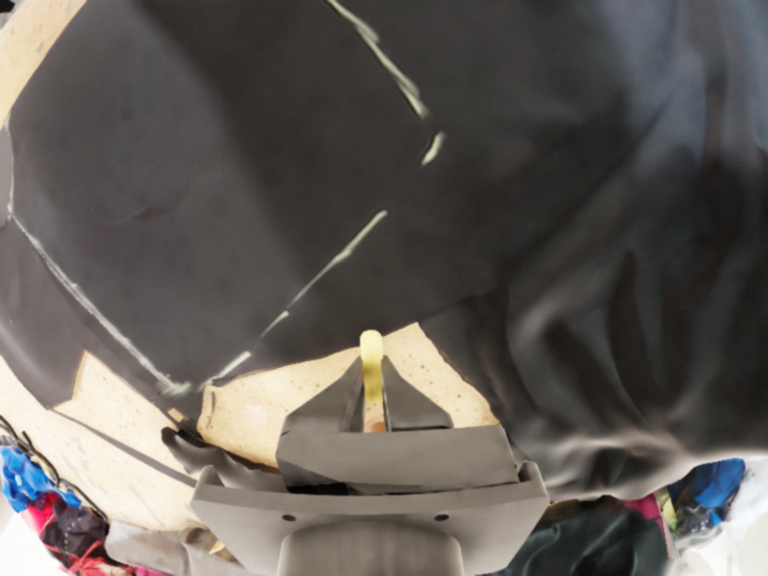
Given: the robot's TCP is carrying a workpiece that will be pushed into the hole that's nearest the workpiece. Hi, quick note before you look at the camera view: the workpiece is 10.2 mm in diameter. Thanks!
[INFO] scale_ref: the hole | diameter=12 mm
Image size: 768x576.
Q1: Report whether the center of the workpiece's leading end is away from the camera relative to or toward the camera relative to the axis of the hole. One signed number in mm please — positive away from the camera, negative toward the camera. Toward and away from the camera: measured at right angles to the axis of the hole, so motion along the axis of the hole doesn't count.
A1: -1.6
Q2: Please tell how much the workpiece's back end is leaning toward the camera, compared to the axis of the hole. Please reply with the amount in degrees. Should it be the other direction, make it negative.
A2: -9
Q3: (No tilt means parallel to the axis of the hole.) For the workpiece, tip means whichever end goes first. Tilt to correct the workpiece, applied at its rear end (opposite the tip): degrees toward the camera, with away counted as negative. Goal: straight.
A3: 9°
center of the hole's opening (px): (381, 429)
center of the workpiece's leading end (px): (374, 400)
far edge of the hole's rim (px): (380, 421)
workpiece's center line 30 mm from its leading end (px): (371, 349)
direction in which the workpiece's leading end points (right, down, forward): [0.04, 0.96, 0.27]
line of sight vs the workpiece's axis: 56°
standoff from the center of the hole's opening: 24.6 mm
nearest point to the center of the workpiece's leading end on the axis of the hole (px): (379, 398)
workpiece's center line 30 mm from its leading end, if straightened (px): (371, 354)
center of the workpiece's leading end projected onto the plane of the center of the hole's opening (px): (376, 431)
